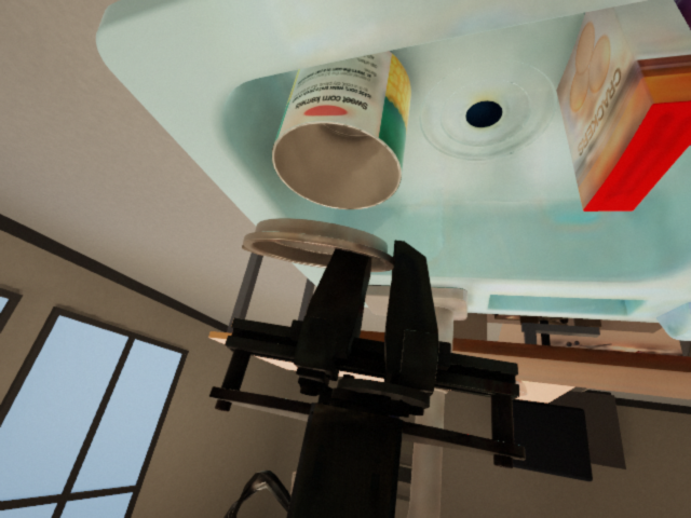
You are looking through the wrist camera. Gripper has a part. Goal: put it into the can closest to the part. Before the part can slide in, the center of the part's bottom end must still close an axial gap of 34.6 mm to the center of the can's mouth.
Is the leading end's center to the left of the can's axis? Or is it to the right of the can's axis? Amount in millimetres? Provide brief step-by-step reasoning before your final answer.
Leading end at [322, 237], can at [336, 172]
Gap along the axis ≈ 34.6 mm
Pushed straight in, it lands at [336, 172]
Its miss has a component of 0.8 px to the right
Scale that way ≈ 2.18 px/mm
Offset = 0.8 / 2.18 = 0.4 mm
=> Right, 0.4 mm
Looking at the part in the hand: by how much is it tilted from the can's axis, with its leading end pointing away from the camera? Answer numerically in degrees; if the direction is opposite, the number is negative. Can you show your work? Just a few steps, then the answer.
Leading end at [322, 237]
10 mm back along its center line: [319, 261]
If it were straight, that would be at [318, 259]
The difference has a component of 2.7 px further from the camera
At about 0.99 px/mm, that's 2.7 / 0.99 = 2.7 mm
Its back end leans asin(2.7 / 10) = 16° that way, so its leading end points nearer to the camera
=> -16
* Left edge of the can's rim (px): [273, 158]
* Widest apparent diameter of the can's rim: 126 px
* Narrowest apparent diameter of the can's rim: 81 px
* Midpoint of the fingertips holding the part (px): [384, 252]
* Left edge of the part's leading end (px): [257, 227]
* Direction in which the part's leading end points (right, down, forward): [0.14, -0.98, 0.16]
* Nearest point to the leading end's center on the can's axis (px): [321, 237]
